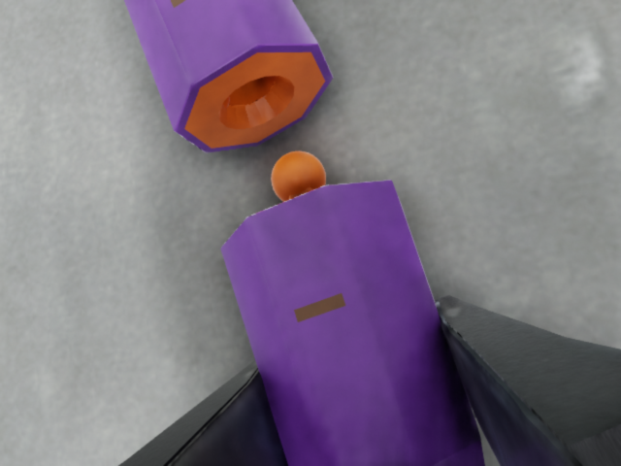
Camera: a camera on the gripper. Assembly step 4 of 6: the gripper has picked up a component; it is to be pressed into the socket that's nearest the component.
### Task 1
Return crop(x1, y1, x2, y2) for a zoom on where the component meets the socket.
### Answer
crop(130, 40, 440, 350)
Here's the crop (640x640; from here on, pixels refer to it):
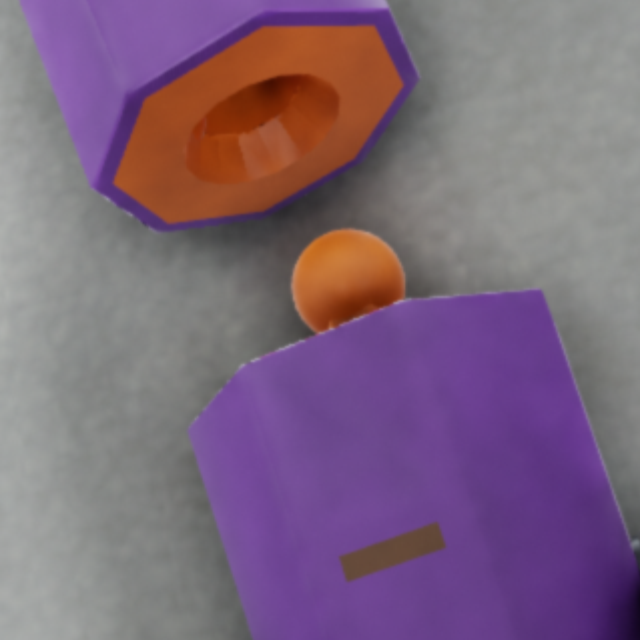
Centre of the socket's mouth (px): (262, 131)
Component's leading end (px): (332, 237)
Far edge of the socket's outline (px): (280, 166)
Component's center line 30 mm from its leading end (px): (428, 526)
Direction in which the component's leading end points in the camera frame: [-0.30, -0.92, 0.26]
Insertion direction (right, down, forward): [-0.43, -0.87, 0.24]
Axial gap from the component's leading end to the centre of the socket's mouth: 15 mm
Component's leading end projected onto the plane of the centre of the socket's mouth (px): (272, 117)

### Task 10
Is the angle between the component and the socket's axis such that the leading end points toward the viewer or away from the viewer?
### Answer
Away

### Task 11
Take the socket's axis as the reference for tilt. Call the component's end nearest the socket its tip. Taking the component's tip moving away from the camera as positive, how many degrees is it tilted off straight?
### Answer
2°

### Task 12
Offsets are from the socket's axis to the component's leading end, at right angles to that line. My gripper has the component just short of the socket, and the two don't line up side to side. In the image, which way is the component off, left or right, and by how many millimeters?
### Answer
Right, 1 mm

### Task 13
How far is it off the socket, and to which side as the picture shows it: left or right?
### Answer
1 mm to the right

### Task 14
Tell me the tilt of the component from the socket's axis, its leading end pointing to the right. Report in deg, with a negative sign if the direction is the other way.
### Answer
8

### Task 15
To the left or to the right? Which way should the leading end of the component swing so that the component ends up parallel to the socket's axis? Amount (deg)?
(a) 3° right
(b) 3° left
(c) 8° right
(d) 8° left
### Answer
d

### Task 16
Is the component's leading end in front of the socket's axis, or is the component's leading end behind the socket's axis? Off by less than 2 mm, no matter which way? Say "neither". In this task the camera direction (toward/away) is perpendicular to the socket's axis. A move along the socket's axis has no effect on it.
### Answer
neither

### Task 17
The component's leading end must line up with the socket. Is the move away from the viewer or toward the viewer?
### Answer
Away
